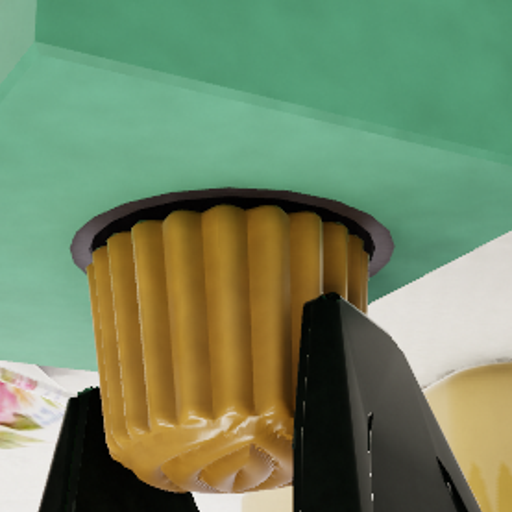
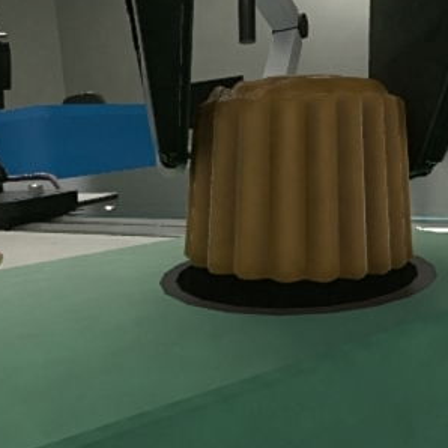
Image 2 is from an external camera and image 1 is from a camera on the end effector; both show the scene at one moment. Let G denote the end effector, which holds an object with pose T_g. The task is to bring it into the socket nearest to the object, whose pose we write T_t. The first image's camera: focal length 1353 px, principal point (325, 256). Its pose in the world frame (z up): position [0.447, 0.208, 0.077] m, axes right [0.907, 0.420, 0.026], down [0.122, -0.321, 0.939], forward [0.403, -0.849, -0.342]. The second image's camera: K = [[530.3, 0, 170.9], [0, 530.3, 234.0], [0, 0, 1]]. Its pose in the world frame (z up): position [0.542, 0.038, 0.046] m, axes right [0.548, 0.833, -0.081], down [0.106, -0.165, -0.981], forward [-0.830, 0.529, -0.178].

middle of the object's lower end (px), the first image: (228, 263)
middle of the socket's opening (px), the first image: (233, 254)
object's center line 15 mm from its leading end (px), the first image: (234, 407)
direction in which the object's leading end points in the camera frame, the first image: [-0.07, -0.93, 0.37]
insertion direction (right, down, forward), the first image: [-0.03, -0.94, 0.34]
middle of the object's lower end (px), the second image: (294, 253)
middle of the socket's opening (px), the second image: (292, 269)
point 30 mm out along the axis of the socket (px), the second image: (282, 23)
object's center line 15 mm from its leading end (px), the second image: (296, 137)
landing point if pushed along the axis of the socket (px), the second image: (295, 265)
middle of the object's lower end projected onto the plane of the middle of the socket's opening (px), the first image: (228, 247)

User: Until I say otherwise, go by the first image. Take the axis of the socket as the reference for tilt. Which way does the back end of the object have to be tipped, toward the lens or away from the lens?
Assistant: Away from the lens

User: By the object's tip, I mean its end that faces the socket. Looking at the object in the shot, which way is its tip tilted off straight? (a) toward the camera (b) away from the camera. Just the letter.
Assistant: b

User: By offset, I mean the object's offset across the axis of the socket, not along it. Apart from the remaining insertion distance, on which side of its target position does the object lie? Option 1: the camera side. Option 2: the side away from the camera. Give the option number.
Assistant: 1

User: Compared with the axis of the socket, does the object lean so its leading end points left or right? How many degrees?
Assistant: 2 degrees left

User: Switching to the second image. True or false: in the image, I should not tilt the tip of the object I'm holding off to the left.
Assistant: True

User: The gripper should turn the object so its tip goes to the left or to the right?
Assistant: So the tip goes to the right.
